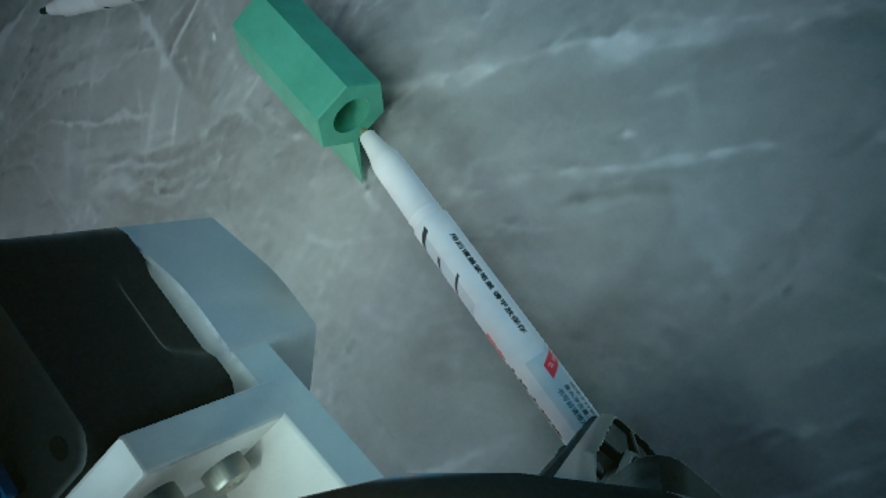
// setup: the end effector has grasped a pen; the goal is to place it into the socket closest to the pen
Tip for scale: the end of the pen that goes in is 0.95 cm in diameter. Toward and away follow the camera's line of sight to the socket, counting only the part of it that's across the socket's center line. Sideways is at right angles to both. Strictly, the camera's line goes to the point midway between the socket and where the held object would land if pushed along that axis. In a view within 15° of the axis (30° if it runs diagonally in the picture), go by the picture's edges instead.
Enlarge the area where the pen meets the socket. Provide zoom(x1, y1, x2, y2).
zoom(290, 70, 490, 270)
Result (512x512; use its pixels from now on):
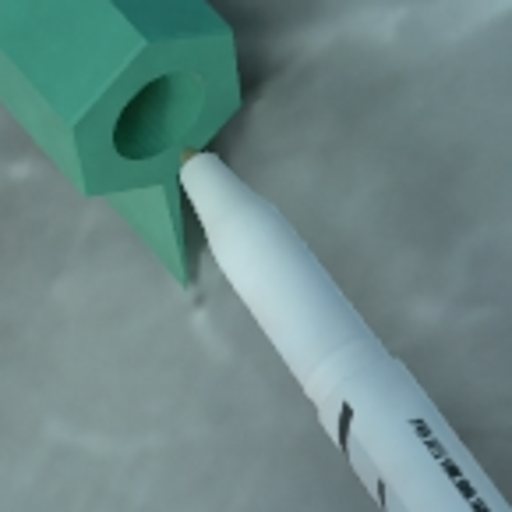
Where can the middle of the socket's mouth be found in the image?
(159, 115)
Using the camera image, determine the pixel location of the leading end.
(185, 149)
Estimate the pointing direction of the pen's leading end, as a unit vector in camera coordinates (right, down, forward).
[-0.55, -0.76, 0.34]
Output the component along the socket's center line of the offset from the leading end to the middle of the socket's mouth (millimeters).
3 mm
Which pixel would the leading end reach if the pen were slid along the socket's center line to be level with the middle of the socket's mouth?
(166, 129)
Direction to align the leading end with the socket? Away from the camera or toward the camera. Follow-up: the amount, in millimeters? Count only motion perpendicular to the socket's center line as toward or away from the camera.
Toward, 3 mm
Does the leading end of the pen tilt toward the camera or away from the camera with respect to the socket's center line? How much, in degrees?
Toward, 5.0 deg
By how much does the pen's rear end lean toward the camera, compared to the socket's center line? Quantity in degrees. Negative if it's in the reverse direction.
-5.0
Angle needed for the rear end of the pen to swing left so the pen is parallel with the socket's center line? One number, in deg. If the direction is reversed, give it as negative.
-5.6
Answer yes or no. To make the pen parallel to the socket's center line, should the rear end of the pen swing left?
No
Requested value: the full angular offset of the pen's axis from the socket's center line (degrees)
7.5 deg
